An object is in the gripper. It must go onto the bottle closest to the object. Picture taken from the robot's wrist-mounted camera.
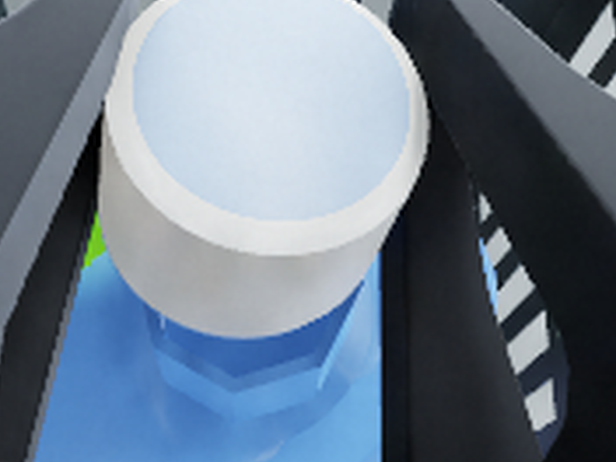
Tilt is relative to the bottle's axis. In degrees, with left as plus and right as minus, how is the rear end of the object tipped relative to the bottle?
-8°
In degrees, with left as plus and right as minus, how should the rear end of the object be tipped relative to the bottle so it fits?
+8°
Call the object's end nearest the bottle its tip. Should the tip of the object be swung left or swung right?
It should be swung right.
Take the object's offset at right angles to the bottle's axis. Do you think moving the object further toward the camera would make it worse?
No
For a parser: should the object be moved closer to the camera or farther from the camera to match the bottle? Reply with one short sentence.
It should be moved closer to the camera.
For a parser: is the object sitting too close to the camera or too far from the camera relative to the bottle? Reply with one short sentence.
It is too far from the camera.
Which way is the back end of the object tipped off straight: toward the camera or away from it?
The back end is tipped away from the camera.
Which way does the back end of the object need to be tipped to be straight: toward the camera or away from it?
The back end needs to be tipped toward the camera.
